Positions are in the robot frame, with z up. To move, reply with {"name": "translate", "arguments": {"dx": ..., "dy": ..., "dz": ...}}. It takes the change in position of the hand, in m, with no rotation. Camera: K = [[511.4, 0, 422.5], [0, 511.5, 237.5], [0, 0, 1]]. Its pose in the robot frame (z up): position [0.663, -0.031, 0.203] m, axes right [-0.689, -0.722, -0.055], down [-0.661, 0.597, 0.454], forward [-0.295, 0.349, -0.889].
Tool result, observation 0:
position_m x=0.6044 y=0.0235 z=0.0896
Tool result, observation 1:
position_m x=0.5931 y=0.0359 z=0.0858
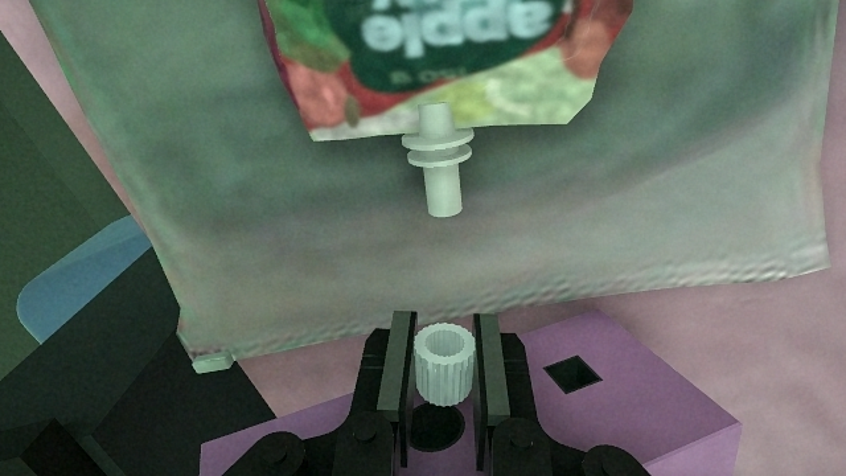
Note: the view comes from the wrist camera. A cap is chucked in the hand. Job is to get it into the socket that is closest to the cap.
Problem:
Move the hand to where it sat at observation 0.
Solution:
{"name": "translate", "arguments": {"dx": 0.0113, "dy": -0.0124, "dz": 0.0038}}
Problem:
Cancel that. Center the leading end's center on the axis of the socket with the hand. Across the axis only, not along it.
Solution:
{"name": "translate", "arguments": {"dx": 0.0029, "dy": 0.0040, "dz": -0.0001}}
